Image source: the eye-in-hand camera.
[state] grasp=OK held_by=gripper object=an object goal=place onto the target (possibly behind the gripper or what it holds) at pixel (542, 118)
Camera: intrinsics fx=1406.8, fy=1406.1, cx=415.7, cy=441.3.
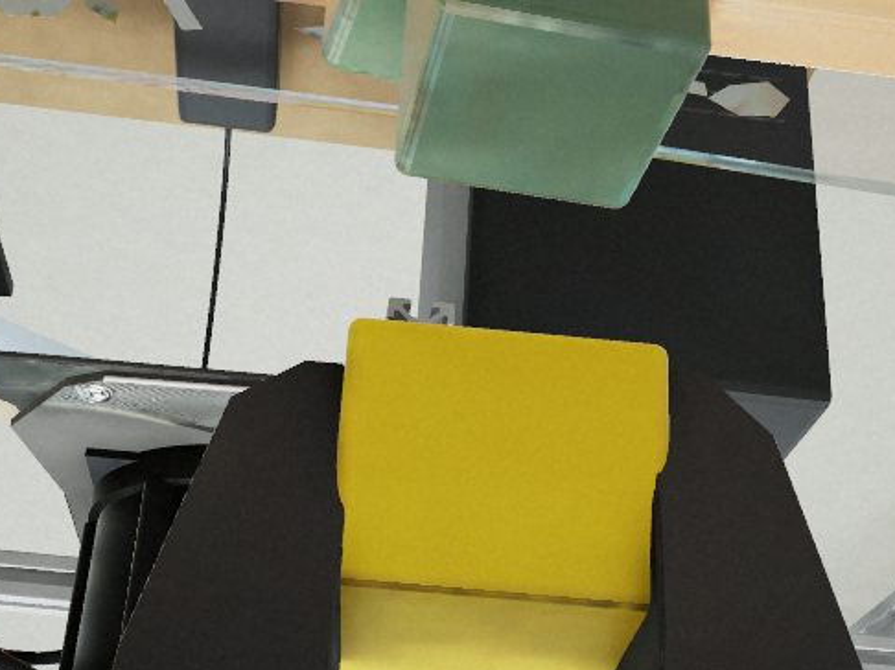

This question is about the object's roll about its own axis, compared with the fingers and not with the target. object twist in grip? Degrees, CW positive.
+2°
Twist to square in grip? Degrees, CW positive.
-2°
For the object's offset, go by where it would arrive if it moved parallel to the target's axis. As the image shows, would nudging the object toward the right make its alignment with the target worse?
No
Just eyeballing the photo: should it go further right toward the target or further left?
It should go further right.
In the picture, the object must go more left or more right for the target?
More right
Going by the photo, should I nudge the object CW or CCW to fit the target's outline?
Nudge it 6° CW.
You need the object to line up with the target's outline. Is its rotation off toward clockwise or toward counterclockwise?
It's off toward counterclockwise.
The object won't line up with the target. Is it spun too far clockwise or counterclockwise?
It's spun 6° too far counterclockwise.
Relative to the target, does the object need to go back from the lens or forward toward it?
Forward toward the lens, 4 mm.
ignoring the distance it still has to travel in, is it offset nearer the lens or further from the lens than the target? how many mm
further from the lens, 4 mm
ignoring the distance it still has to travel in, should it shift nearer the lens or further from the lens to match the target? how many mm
nearer the lens, 4 mm
